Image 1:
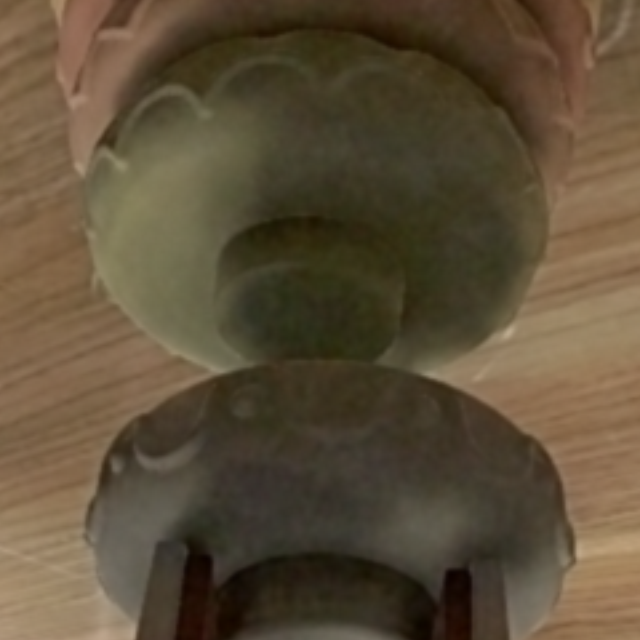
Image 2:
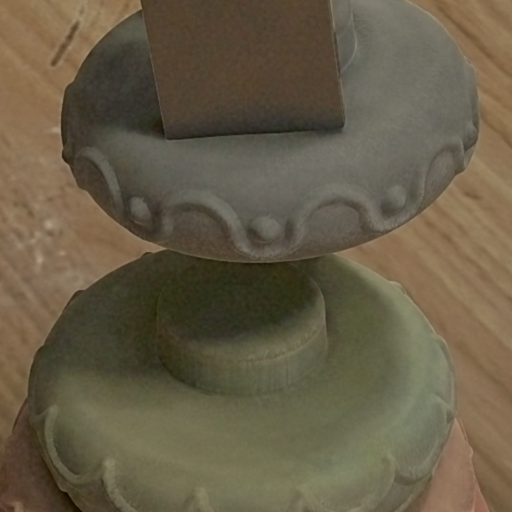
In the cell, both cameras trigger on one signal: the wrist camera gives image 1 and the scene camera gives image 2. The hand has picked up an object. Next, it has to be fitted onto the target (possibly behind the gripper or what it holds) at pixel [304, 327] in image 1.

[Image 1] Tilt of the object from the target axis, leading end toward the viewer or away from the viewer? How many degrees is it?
away, 4.0°

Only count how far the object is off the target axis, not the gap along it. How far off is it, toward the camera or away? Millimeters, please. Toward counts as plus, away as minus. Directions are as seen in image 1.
-5 mm

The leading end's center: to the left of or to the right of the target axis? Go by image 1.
right

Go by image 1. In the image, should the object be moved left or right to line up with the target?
Left
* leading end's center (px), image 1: [332, 489]
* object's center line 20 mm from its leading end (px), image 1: [324, 625]
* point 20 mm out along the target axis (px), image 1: [294, 451]
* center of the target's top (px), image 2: [241, 298]
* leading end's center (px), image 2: [273, 158]
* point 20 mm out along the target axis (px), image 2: [240, 192]
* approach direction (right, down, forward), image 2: [0.03, 0.82, 0.57]
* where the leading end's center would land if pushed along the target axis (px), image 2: [273, 278]
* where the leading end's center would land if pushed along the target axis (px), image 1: [341, 351]
